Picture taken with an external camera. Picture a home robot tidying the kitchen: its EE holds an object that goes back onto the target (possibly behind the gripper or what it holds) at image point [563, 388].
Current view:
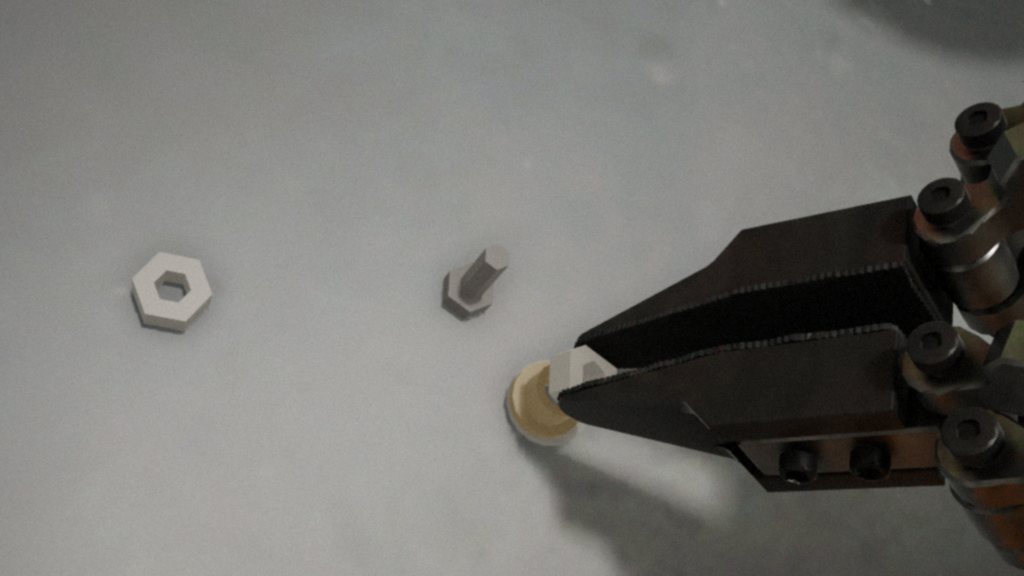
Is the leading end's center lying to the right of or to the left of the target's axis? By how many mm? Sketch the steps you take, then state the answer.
Leading end at [573, 383], target at [563, 388]
Gap along the axis ≈ 4.8 mm
Pushed straight on, it lands at [562, 390]
Its miss has a component of 0.4 px left
Scale that way ≈ 5.27 px/mm
Offset = 0.4 / 5.27 = 0.1 mm
Answer: left, 0.1 mm
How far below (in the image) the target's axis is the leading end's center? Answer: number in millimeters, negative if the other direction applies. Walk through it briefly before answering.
Leading end at [573, 383], target at [563, 388]
Gap along the axis ≈ 4.8 mm
Pushed straight on, it lands at [562, 390]
Its miss has a component of 1.8 px toward the bottom of the picture
Scale that way ≈ 5.46 px/mm
Offset = 1.8 / 5.46 = 0.3 mm
Answer: 0.3
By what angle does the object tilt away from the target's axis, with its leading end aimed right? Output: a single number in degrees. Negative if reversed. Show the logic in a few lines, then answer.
Leading end at [573, 383]
10 mm back along its center line: [615, 371]
If it were straight, that would be at [596, 366]
The difference has a component of 20.7 px right
At about 5.56 px/mm, that's 20.7 / 5.56 = 3.7 mm
Its rear end leans asin(3.7 / 10) = 22° that way, so its leading end points left
Answer: -22
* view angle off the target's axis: 28°
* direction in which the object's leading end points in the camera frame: [-0.66, 0.26, 0.70]
